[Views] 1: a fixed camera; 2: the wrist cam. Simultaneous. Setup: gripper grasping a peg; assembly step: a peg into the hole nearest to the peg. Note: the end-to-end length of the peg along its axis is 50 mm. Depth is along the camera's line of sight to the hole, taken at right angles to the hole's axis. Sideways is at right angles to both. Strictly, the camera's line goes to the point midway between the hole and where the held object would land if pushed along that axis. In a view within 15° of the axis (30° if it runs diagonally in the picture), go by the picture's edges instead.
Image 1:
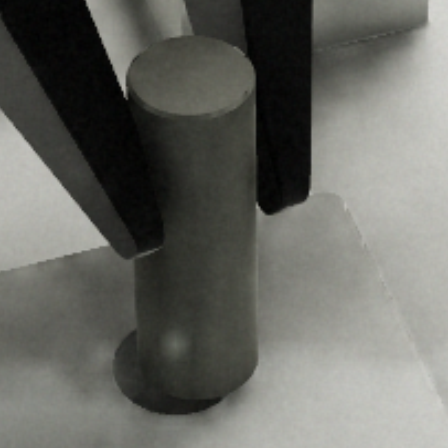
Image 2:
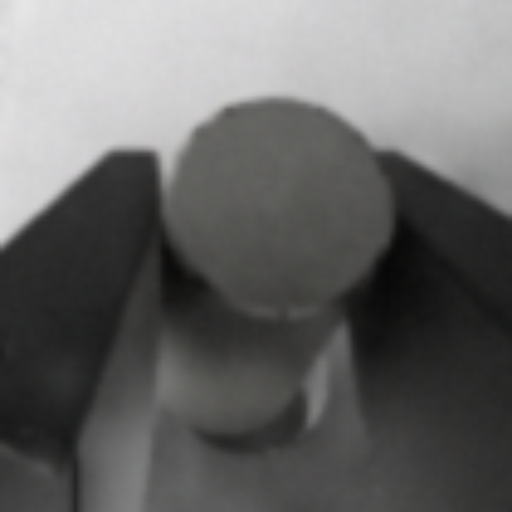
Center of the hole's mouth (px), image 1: (176, 365)
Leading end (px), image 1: (198, 359)
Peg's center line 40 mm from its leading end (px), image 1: (192, 132)
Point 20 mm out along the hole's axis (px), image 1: (174, 264)
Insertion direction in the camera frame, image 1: [-0.02, 0.66, 0.75]
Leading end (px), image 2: (225, 360)
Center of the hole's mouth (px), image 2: (249, 375)
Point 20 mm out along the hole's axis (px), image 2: (274, 313)
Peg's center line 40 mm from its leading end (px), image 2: (265, 244)
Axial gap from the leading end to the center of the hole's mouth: 1.3 mm
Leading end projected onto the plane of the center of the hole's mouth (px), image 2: (224, 363)
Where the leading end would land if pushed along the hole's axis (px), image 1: (198, 365)

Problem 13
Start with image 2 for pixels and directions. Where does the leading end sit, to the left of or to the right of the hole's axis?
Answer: Left

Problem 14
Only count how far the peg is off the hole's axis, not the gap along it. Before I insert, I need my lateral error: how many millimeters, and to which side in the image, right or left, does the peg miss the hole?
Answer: 2.9 mm, left

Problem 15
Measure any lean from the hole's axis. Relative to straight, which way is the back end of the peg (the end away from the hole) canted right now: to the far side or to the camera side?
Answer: Camera side

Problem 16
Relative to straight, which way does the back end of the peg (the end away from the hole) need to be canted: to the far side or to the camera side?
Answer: Far side
